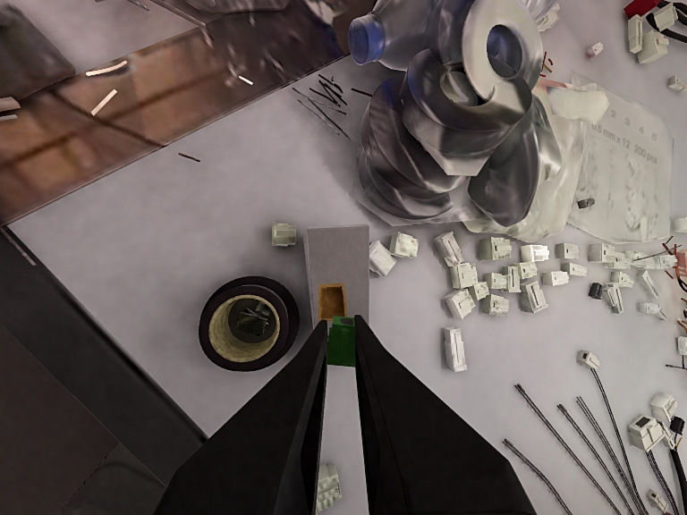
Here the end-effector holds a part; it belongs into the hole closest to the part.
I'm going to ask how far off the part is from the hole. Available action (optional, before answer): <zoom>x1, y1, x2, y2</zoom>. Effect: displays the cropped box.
<zoom>290, 250, 400, 360</zoom>
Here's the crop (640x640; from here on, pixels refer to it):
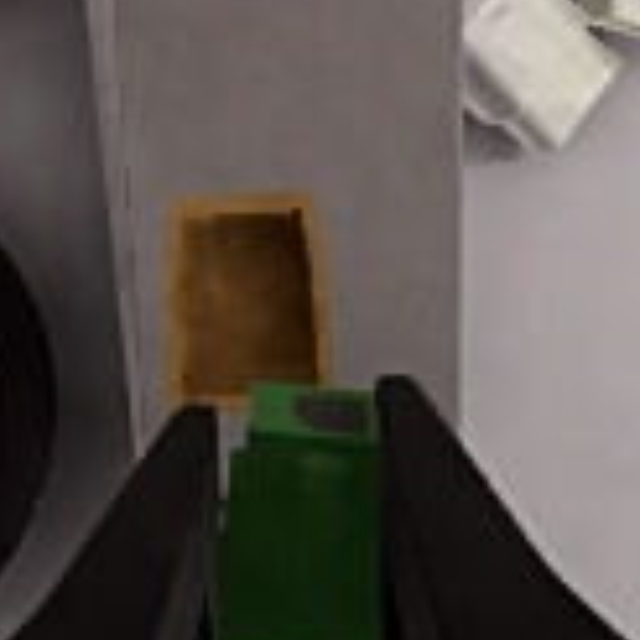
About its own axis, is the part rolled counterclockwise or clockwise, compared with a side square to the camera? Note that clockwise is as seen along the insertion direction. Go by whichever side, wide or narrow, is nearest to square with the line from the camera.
Clockwise
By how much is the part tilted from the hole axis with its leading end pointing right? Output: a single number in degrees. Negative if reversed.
5
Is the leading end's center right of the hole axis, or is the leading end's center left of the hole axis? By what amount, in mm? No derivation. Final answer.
3.2 mm right
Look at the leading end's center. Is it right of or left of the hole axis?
Right
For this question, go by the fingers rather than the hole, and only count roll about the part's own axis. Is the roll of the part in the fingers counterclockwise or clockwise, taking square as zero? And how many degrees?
8° clockwise
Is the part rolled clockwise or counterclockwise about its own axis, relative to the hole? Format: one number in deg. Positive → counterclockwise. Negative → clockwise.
-9
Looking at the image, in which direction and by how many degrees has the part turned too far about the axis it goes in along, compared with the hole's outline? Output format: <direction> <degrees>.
clockwise 9
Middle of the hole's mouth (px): (247, 305)
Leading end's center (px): (309, 491)
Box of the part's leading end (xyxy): [214, 374, 408, 603]
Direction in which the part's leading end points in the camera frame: [-0.01, -0.28, 0.96]
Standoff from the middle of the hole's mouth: 35.9 mm
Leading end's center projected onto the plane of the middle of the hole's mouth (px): (275, 303)
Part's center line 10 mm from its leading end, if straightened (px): (322, 566)
